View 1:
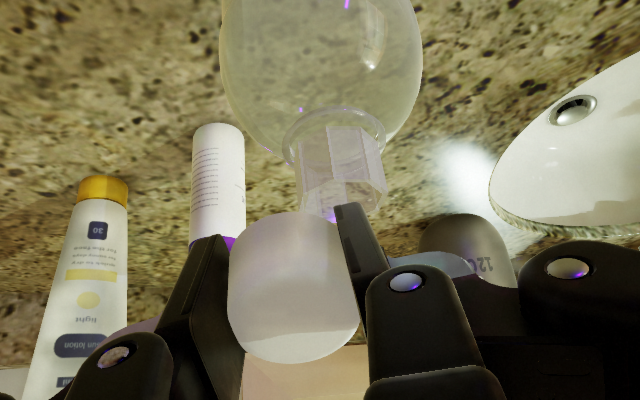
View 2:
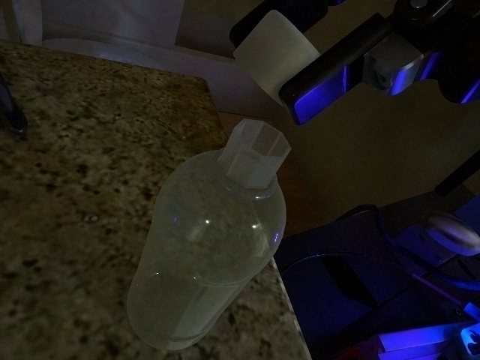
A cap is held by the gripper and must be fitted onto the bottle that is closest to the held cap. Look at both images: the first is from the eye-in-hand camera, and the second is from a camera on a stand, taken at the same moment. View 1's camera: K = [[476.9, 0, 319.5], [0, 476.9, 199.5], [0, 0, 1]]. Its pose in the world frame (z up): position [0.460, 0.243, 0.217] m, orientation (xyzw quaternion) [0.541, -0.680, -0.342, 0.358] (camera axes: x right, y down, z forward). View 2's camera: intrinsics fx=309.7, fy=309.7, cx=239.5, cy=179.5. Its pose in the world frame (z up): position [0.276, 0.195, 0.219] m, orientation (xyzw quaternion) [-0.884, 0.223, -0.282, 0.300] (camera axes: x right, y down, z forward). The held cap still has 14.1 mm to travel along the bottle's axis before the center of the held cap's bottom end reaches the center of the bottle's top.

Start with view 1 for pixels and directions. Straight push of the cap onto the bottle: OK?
No. Swing the cap's tail end 24° to the far side, pivoting on its leading end. Shift the cap 14 mm right and 1 mm to the far side. Then guide it straight on.
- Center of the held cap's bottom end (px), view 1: (290, 260)
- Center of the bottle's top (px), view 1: (343, 202)
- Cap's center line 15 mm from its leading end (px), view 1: (294, 309)
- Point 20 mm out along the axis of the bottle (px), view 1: (355, 278)
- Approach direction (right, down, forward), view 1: [-0.12, -0.85, 0.51]
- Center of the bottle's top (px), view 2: (263, 138)
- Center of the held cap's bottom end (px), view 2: (261, 81)
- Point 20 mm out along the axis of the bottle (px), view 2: (289, 91)
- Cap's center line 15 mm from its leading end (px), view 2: (292, 47)
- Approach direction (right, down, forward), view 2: [-0.37, 0.66, 0.66]
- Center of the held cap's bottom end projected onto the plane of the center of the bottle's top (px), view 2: (246, 113)
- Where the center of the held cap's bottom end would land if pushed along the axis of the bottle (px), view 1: (285, 207)

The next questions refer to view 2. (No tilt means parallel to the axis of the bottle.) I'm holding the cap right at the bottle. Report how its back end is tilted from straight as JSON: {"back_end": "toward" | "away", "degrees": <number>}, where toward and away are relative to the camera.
{"back_end": "away", "degrees": 18}

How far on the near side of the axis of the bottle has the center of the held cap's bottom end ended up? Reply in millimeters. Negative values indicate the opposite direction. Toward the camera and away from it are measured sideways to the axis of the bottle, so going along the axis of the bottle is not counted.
-10

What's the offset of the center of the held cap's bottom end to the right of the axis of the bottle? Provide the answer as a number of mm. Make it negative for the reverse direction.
-10

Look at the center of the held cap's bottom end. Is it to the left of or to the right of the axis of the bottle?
Left
